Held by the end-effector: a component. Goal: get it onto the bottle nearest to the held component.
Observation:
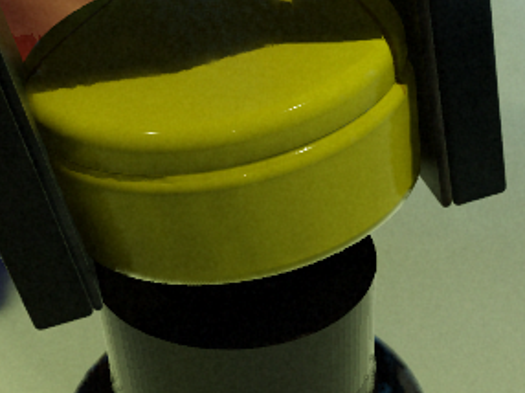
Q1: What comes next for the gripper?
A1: Swing the component's rear end 8° right and 3° closer to the camera, pivoting on its bottom. Shift the component 1.8 mm left and 3.1 mm closer to the camera. Then slide it straight on.
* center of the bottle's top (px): [235, 254]
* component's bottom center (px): [243, 175]
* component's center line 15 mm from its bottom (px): [210, 43]
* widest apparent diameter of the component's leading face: 360 px
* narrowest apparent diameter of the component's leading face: 186 px
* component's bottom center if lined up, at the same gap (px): [229, 192]
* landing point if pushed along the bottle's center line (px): [248, 237]
